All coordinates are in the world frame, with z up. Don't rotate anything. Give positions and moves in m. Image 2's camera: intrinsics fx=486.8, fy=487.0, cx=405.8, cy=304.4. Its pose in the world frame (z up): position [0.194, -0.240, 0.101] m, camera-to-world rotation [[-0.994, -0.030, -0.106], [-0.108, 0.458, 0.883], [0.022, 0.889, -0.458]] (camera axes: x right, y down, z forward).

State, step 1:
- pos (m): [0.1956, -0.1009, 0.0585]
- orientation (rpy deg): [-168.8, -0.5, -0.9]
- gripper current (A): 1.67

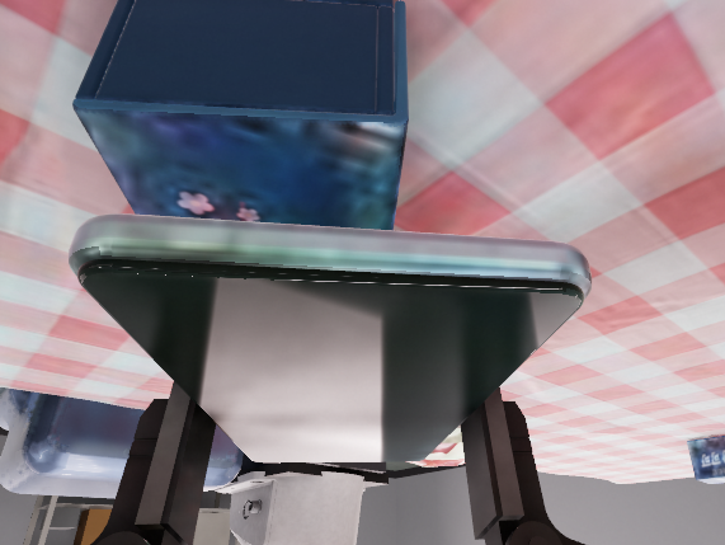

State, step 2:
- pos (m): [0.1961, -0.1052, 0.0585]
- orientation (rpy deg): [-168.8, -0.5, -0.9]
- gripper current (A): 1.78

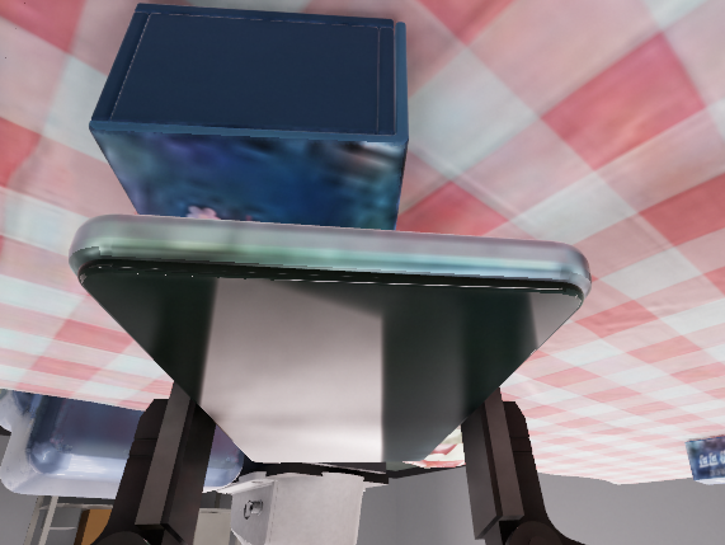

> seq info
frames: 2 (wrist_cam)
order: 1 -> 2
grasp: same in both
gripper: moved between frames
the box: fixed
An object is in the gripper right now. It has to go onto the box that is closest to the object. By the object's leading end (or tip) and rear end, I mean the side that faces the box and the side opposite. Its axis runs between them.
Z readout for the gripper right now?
0.0585 m

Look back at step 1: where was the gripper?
[0.1956, -0.1009, 0.0585]

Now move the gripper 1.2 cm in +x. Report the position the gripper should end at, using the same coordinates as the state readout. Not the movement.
[0.2081, -0.1052, 0.0585]
